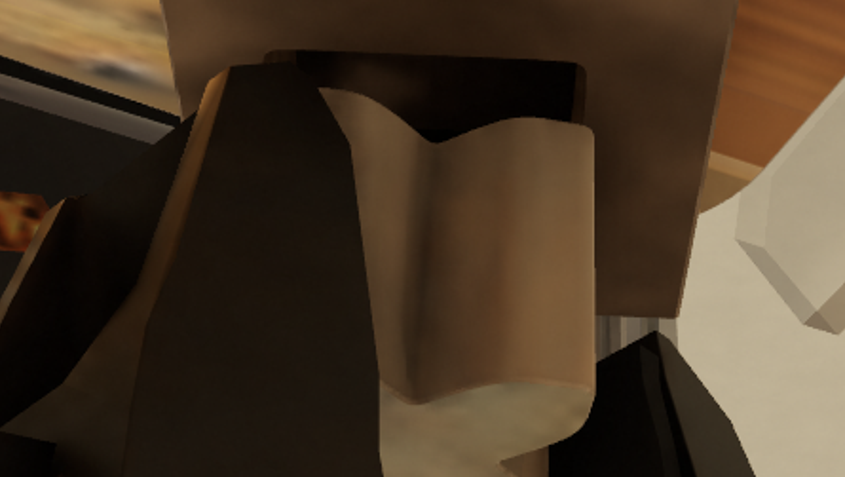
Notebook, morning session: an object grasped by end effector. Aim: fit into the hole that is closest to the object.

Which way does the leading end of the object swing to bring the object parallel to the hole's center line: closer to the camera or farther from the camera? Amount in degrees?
1 degree farther
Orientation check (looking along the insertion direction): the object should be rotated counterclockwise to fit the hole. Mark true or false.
True
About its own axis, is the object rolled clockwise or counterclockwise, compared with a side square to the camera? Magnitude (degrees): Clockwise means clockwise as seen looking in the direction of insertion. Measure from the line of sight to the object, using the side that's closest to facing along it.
5 degrees clockwise
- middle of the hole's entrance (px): (425, 158)
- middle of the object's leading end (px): (422, 194)
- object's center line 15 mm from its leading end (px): (409, 344)
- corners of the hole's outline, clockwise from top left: (259, 47), (589, 61), (570, 255), (283, 243)
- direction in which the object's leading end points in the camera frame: [0.04, -0.74, 0.67]
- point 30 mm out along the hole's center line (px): (398, 475)
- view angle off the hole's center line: 49 degrees
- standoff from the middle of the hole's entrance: 2.2 mm
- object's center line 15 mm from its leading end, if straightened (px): (409, 342)
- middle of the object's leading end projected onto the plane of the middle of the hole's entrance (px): (424, 175)
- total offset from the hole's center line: 2.1 mm
